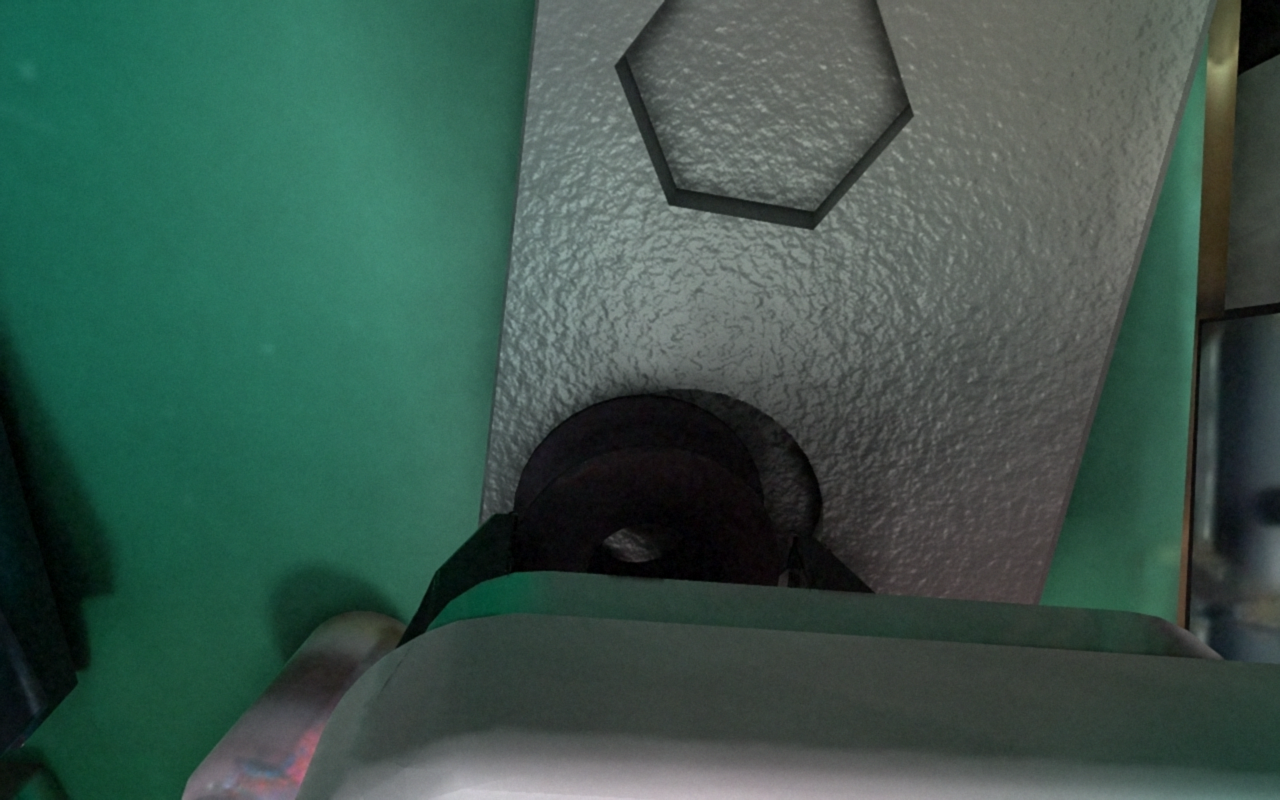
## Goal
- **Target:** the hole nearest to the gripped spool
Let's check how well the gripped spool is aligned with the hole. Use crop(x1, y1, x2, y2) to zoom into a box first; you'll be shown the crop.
crop(250, 170, 860, 780)
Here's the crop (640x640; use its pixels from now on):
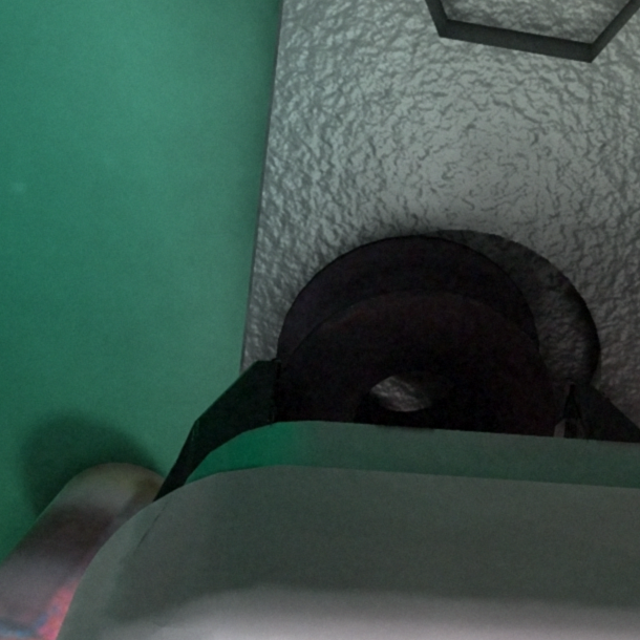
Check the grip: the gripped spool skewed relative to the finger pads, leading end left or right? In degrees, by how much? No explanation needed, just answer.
Left, 2.5°
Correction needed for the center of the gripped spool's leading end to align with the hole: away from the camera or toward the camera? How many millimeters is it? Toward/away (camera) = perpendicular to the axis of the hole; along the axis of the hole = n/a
Away, 1.4 mm
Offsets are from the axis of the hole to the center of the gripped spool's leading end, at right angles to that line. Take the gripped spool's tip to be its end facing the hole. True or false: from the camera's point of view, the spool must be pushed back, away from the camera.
True
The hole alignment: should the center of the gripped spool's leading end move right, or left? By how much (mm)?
Right, 6.5 mm
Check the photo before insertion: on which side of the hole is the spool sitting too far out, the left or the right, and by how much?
The left, 6.5 mm
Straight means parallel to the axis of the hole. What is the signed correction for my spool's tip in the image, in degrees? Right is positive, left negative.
11.9°
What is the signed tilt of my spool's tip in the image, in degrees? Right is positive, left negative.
-11.9°
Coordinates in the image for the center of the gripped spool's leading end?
(407, 360)
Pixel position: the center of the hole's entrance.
(459, 364)
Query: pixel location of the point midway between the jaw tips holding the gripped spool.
(411, 380)
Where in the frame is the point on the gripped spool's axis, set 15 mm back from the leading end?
(417, 421)
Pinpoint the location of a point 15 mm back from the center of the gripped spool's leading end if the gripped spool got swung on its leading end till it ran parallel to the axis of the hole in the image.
(390, 418)
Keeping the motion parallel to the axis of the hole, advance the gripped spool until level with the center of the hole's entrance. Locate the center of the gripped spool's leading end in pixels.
(412, 343)
